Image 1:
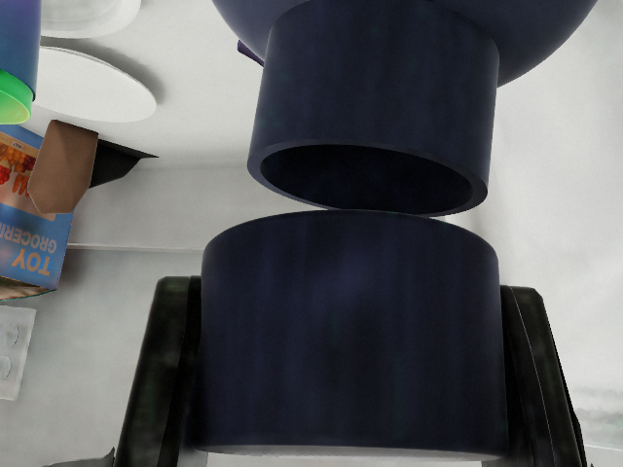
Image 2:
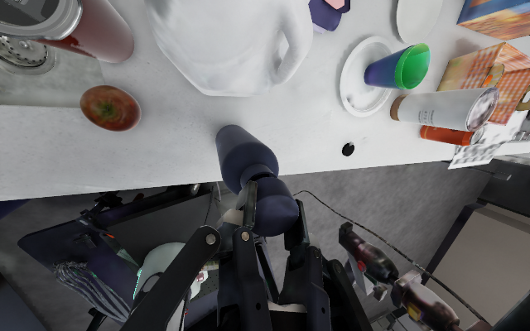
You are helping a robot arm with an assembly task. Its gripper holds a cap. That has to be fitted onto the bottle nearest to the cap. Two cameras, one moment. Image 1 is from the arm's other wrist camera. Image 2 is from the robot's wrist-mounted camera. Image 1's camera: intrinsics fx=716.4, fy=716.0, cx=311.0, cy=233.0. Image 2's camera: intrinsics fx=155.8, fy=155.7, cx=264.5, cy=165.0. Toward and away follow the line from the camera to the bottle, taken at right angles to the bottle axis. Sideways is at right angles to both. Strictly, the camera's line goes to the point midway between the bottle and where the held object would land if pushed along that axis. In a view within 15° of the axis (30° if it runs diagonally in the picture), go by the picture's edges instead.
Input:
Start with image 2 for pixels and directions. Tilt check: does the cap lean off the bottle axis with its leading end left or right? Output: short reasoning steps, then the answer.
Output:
Leading end at (266, 196)
20 mm back along its center line: (271, 211)
If it were straight, that would be at (274, 209)
The difference has a component of 3.7 px left
At about 1.24 px/mm, that's 3.7 / 1.24 = 3.0 mm
Its rear end leans asin(3.0 / 20) = 9° that way, so its leading end points right
=> right
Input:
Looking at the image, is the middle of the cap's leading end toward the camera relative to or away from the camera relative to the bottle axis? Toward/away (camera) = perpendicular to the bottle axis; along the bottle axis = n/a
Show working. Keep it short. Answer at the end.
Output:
Image 2: leading end at (266, 196), bottle at (262, 188)
Image 1: leading end at (348, 259), bottle at (365, 184)
Let g be the gap along the axis, d the offset away from image 2's camera, and s the offset to the right in image 2
s ≈ -0.7 mm
In image 2 it looks 8.4 mm out along the axis: 0.57 g + 0.82 d = 8.4
In image 1 it looks 11.3 mm out along the axis: 0.95 g - 0.18 d + 0.25 s = 11.3
Solving: g = 12.4 mm, d = 1.6 mm
=> away
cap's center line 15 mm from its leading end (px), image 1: (347, 361)
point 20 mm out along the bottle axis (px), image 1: (348, 313)
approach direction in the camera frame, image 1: [0.14, -0.96, 0.23]
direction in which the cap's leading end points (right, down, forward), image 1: [0.03, -0.94, 0.33]
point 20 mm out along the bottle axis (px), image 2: (269, 199)
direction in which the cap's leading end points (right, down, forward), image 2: [-0.18, -0.41, 0.90]
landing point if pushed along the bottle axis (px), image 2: (262, 190)
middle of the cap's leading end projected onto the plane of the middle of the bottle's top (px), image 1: (359, 180)
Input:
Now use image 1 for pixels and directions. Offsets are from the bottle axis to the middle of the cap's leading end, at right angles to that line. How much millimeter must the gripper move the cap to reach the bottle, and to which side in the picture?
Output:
0.9 mm to the right
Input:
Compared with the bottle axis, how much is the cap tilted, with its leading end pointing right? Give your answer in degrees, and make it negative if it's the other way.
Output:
-6
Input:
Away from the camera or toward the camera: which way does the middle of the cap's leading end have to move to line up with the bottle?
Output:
away
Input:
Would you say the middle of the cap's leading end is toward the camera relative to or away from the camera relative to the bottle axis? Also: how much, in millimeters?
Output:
1.5 mm toward
